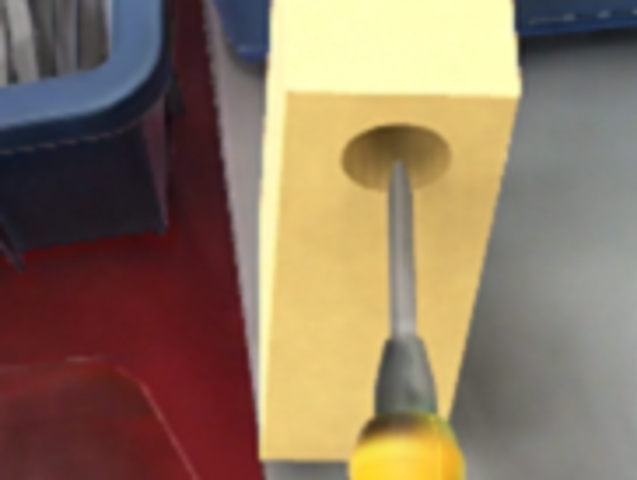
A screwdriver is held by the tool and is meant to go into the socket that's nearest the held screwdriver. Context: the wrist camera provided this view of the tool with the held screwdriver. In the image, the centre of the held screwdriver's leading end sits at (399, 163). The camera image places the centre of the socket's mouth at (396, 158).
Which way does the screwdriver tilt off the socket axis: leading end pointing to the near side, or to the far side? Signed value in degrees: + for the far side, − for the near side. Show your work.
If it were straight, the screwdriver would be seen about 53° from end-on
It's seen about 59° from end-on
Its tail end leans 59 - 53 = 6° to the far side, so its leading end points to the near side
Answer: -6
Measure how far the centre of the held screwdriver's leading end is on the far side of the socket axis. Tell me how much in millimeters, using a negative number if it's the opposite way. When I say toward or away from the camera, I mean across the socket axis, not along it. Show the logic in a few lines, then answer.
Leading end at (399, 163), socket at (396, 158)
Gap along the axis ≈ 1.4 mm
Pushed straight in, it lands at (398, 154)
Its miss has a component of 4.2 px to the near side
Scale that way ≈ 4.67 px/mm
Offset = 4.2 / 4.67 = 0.9 mm
Answer: -0.9
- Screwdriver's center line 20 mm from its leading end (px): (402, 298)
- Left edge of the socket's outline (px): (340, 161)
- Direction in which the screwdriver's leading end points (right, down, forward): [-0.01, -0.90, 0.44]
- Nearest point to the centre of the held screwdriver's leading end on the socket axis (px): (396, 167)
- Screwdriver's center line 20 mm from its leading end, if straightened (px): (405, 289)
